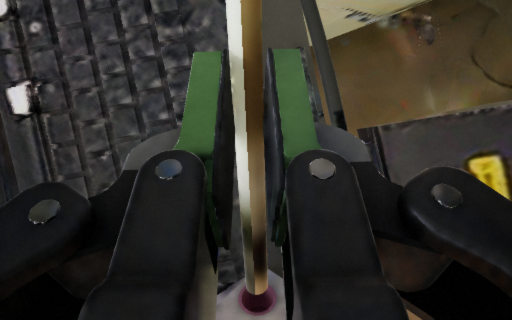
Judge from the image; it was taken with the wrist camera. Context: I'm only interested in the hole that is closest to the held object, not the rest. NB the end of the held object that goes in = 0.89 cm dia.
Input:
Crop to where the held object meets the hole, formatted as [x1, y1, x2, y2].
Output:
[190, 210, 300, 320]
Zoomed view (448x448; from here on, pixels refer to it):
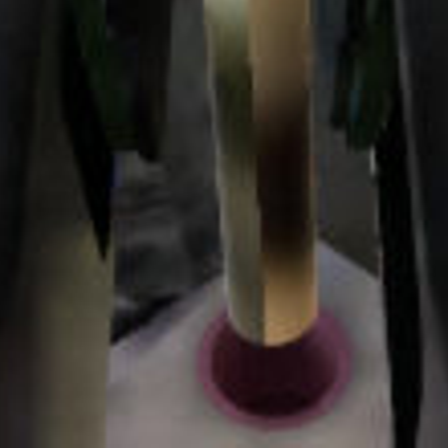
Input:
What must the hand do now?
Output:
It's lined up and straight, so push it straight in.
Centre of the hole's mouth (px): (274, 358)
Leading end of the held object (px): (272, 307)
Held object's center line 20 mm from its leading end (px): (265, 158)
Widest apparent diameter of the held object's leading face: 91 px
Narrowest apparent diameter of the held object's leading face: 74 px
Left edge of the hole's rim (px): (208, 363)
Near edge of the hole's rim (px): (278, 418)
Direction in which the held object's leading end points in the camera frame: [0.03, 0.87, 0.50]
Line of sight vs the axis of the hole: 36 degrees
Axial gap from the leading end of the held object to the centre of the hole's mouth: 7.8 mm
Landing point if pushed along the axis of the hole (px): (276, 357)
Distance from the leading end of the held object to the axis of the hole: 0.2 mm
